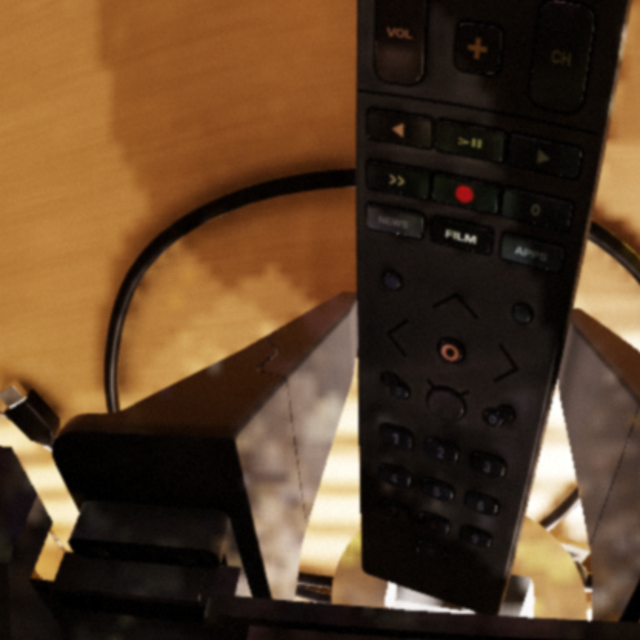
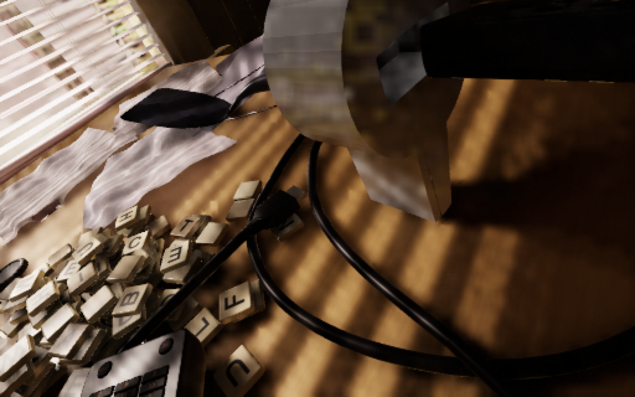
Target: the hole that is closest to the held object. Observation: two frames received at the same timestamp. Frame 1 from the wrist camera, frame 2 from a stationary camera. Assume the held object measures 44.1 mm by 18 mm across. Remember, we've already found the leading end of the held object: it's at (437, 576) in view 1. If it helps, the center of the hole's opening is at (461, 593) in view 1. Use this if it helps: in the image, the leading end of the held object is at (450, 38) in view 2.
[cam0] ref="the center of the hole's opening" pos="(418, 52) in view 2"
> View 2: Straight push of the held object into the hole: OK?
Not yet. Roll the held object 12° anticlockwise, as seen from its back end. Shift the held object 4.5 mm toward the bottom of the picture and 7.4 mm nearer to the camera. Then slide it straight in.

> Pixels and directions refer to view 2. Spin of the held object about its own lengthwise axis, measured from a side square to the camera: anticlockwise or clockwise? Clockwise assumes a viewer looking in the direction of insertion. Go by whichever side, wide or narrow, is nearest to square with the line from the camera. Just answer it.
Anticlockwise

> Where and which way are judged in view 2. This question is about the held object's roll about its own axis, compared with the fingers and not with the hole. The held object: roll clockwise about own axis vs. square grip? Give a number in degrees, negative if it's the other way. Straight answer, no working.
+18
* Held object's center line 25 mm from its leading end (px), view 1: (442, 525)
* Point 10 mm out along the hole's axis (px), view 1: (465, 575)
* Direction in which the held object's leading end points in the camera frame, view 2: [-0.68, -0.26, 0.69]
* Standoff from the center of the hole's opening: 8.8 mm
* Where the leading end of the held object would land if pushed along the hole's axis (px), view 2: (430, 39)
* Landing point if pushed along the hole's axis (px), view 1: (434, 591)
